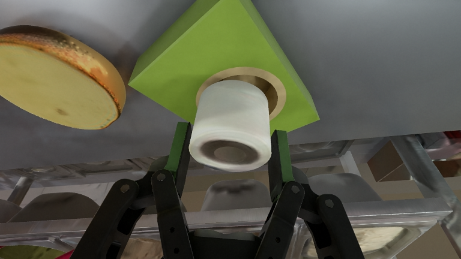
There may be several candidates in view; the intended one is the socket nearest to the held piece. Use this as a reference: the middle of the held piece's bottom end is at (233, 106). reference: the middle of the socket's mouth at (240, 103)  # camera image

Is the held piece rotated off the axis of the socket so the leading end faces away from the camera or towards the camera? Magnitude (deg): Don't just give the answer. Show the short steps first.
Leading end at (233, 106)
30 mm back along its center line: (231, 135)
If it were straight, that would be at (235, 136)
The difference has a component of 0.7 px towards the camera
At about 0.73 px/mm, that's 0.7 / 0.73 = 1.0 mm
Its tail end leans asin(1.0 / 30) = 2° that way, so its leading end points away from the camera
So: away, 2°
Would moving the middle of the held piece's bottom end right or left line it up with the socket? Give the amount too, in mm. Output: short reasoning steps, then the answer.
Leading end at (233, 106), socket at (240, 103)
Gap along the axis ≈ 3.2 mm
Pushed straight in, it lands at (233, 103)
Its miss has a component of 7.5 px left
Scale that way ≈ 1.17 px/mm
Offset = 7.5 / 1.17 = 6.4 mm
So: right, 6.4 mm
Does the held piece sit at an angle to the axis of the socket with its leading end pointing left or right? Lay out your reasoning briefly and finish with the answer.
Leading end at (233, 106)
30 mm back along its center line: (231, 135)
If it were straight, that would be at (235, 136)
The difference has a component of 3.7 px left
At about 1.33 px/mm, that's 3.7 / 1.33 = 2.8 mm
Its tail end leans asin(2.8 / 30) = 5° that way, so its leading end points right
So: right
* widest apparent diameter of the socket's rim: 74 px
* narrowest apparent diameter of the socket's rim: 50 px
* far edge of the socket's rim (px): (241, 125)
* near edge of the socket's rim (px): (239, 74)
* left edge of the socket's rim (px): (204, 106)
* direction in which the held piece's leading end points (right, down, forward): [0.07, -0.80, 0.60]
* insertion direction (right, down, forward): [-0.03, -0.82, 0.58]
